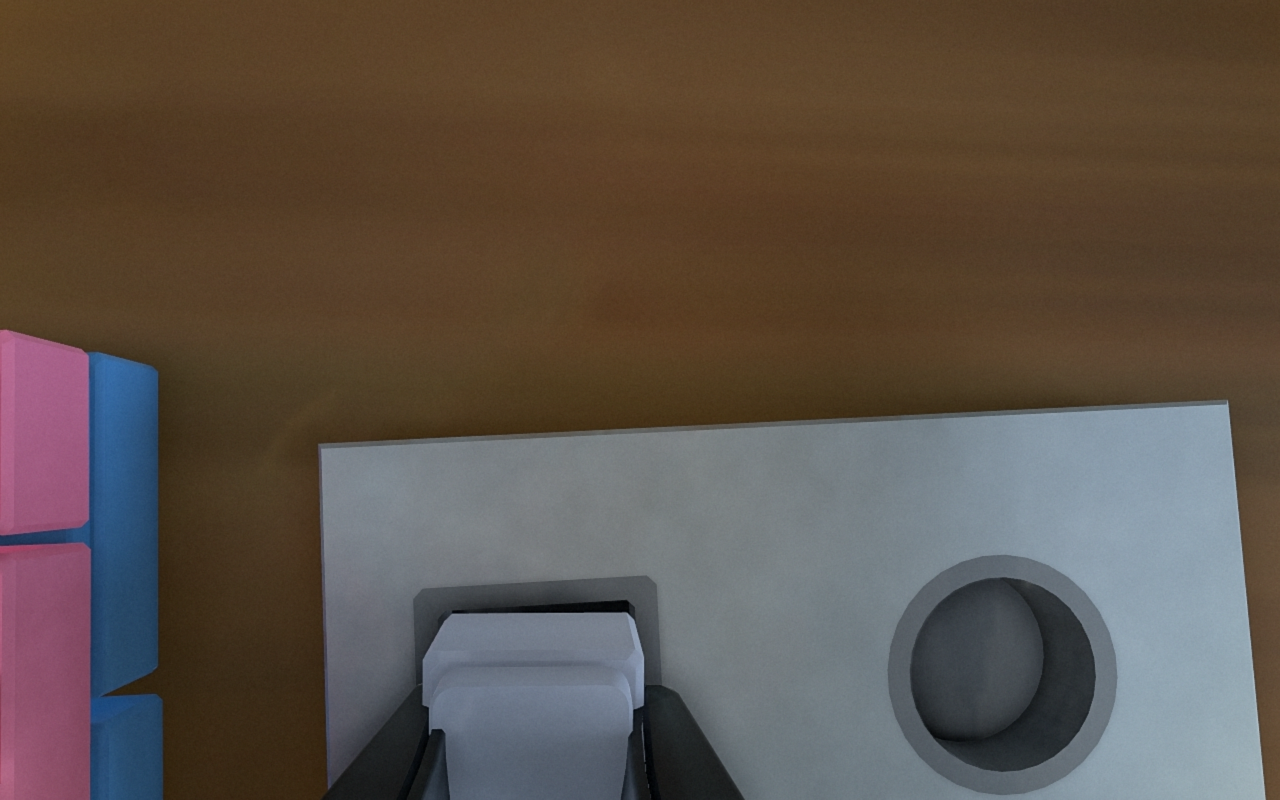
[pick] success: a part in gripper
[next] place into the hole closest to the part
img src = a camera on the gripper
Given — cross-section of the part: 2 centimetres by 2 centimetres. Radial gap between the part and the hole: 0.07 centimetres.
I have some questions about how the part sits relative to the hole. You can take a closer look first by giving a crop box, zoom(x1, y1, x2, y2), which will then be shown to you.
zoom(350, 410, 740, 800)
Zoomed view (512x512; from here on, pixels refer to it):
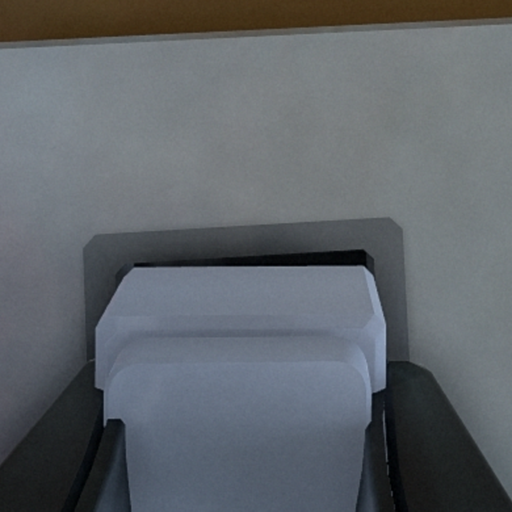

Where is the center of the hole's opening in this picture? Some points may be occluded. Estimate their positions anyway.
(250, 387)

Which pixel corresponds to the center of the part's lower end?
(248, 389)

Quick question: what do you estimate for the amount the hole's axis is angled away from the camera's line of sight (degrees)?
13°

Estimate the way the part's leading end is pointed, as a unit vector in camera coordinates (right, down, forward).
[-0.07, -0.01, 1.00]

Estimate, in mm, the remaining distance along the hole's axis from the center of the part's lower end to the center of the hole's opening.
Unclear when looking along the axis: probably 0 to 11 mm. A look from the side would help.

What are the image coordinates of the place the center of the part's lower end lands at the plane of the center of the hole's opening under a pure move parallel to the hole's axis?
(249, 384)

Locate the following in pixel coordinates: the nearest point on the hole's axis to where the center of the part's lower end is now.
(250, 392)

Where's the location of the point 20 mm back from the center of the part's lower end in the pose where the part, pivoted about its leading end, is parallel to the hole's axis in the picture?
(238, 459)

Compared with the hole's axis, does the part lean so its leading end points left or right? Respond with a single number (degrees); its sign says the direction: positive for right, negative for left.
0

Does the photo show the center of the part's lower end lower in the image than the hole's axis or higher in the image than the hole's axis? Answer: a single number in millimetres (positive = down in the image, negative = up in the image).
0

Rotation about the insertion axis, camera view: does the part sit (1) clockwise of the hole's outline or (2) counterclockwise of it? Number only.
1

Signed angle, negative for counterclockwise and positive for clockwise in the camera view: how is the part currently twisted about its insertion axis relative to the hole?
3°

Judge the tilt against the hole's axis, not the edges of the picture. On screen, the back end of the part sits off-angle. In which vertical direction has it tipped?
Down

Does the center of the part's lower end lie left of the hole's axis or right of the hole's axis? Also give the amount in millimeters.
0 mm
